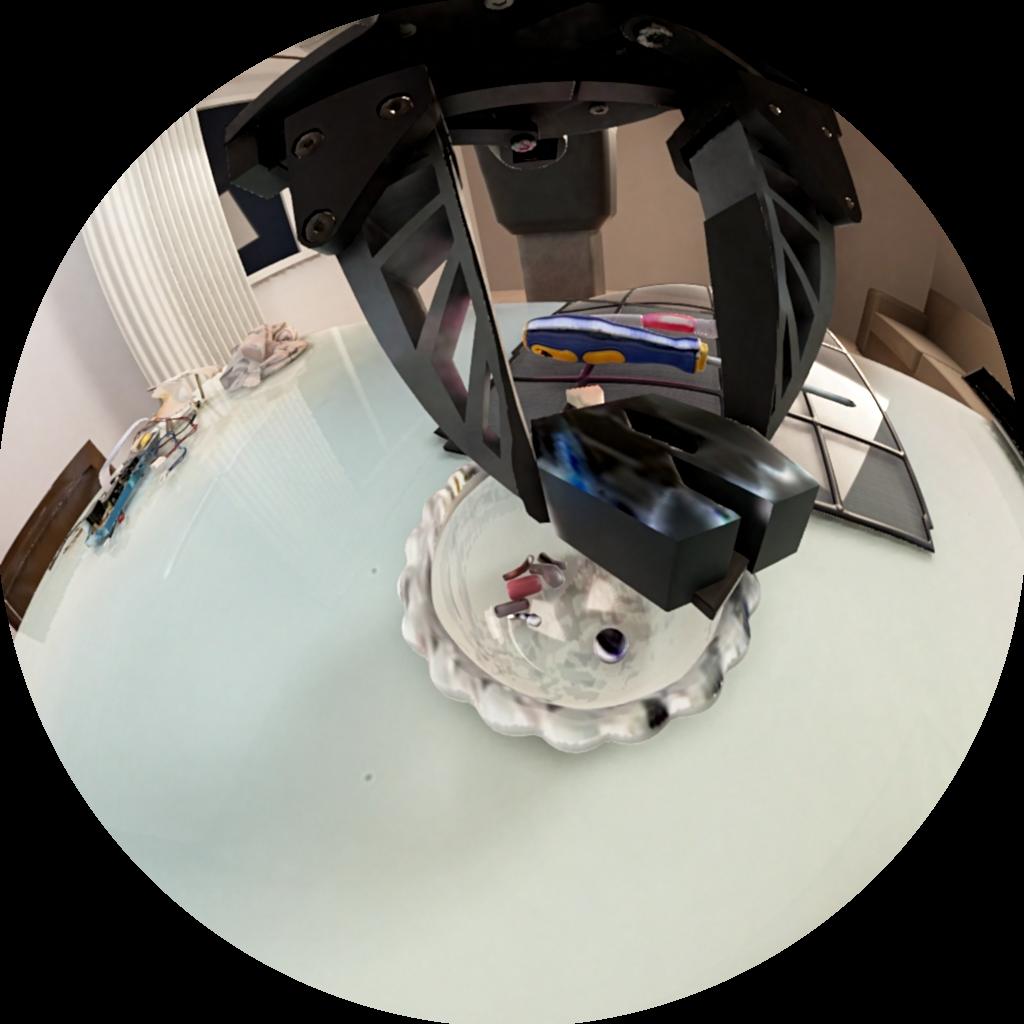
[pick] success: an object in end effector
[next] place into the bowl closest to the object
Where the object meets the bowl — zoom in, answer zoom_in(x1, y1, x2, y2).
zoom_in(394, 290, 1024, 920)
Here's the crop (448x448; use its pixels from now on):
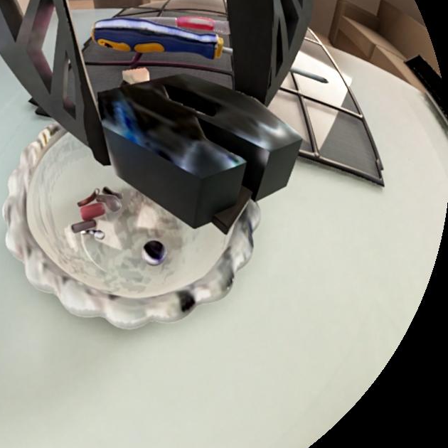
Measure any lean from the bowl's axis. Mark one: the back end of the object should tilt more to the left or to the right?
right
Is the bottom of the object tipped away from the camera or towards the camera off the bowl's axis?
Towards
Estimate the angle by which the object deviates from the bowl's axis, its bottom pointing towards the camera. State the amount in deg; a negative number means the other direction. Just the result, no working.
9
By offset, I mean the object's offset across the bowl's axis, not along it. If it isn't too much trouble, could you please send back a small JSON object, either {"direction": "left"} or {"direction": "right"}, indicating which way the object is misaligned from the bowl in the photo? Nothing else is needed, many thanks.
{"direction": "right"}
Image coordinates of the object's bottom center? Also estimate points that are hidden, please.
(188, 158)
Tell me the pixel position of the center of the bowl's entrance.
(132, 177)
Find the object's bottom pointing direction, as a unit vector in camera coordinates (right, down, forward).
[0.18, 0.77, 0.62]
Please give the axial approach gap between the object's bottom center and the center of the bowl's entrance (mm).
8.5 mm
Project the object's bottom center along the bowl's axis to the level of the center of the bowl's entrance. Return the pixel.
(184, 175)
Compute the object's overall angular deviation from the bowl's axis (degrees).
10°
